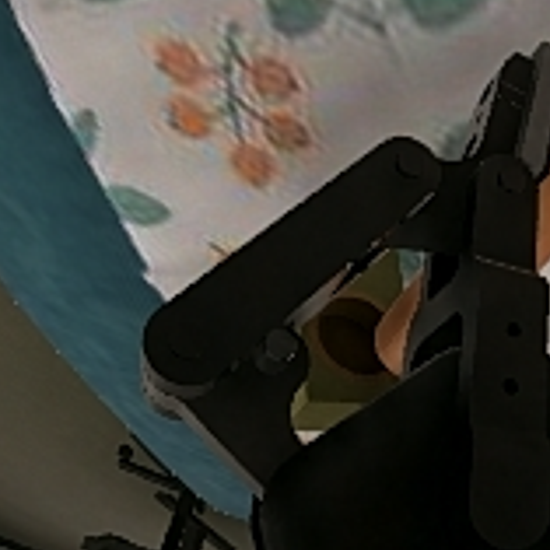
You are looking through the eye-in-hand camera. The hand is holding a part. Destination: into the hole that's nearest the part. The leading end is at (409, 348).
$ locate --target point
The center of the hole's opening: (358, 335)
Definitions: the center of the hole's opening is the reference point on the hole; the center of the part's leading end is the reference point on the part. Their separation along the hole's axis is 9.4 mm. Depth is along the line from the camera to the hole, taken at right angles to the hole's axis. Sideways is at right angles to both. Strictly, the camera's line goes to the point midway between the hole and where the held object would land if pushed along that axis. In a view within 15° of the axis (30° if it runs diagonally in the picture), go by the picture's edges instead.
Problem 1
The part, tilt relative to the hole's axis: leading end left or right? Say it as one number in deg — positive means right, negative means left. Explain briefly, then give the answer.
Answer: Leading end at (409, 348)
10 mm back along its center line: (421, 334)
If it were straight, that would be at (423, 334)
The difference has a component of 2.0 px left
At about 3.19 px/mm, that's 2.0 / 3.19 = 0.6 mm
Its back end leans asin(0.6 / 10) = 3° that way, so its leading end points right
So: 3

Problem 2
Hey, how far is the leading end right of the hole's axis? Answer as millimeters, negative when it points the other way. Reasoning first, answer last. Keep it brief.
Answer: Leading end at (409, 348), hole at (358, 335)
Gap along the axis ≈ 9.4 mm
Pushed straight in, it lands at (396, 360)
Its miss has a component of 45.4 px right
Scale that way ≈ 3.02 px/mm
Offset = 45.4 / 3.02 = 15.0 mm
So: 15.0

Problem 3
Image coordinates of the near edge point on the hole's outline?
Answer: (332, 360)

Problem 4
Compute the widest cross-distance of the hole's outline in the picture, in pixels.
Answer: 89 px

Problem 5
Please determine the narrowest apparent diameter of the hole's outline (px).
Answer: 68 px

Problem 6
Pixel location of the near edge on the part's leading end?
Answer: (387, 372)

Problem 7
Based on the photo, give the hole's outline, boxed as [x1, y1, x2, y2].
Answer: [317, 296, 398, 375]

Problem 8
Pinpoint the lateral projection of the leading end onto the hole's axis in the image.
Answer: (370, 322)
